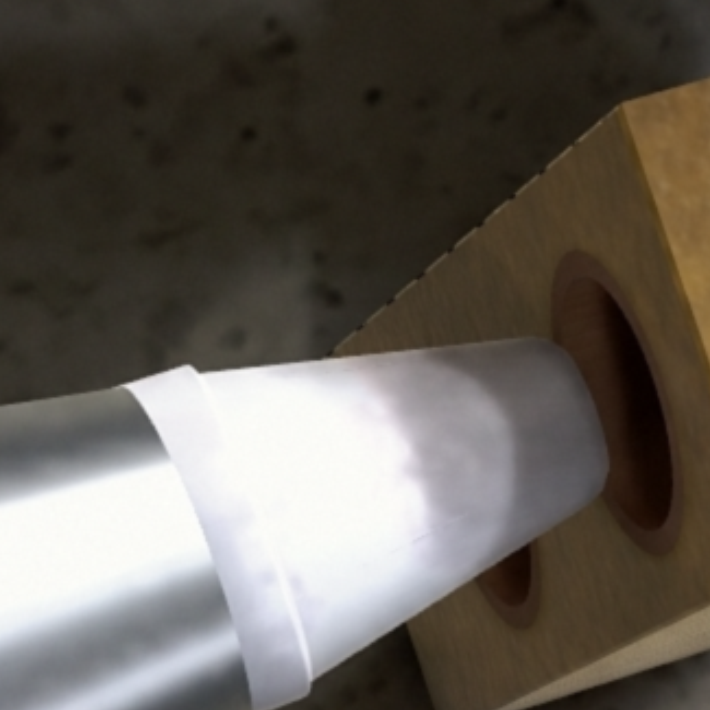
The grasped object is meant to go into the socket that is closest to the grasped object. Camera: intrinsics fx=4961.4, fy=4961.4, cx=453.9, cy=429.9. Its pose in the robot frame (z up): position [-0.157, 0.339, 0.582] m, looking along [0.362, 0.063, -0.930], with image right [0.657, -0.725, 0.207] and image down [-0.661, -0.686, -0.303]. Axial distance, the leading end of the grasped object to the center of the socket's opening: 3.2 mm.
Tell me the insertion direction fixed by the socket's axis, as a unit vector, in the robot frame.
[0.89, -0.45, 0.00]

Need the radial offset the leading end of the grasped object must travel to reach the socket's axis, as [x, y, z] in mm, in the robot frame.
[-0.1, -0.2, 0.4]

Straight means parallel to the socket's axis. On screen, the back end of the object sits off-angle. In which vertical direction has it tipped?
Down

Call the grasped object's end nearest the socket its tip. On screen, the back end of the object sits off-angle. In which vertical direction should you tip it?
Up

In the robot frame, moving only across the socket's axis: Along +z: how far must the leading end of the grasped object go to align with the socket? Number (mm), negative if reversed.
0

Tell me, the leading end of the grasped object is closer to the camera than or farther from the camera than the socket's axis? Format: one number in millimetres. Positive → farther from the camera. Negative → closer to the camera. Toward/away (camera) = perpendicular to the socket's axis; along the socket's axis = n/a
0

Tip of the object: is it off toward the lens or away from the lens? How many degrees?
Toward the lens, 6°

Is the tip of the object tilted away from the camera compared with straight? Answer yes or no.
no
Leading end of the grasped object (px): (587, 411)
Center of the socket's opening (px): (616, 403)
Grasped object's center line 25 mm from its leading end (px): (364, 489)
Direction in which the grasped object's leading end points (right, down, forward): [0.93, -0.33, 0.20]
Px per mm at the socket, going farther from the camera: 3.1
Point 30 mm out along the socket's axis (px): (351, 484)
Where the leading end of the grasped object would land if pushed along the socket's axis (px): (614, 402)
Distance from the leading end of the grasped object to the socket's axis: 0 mm
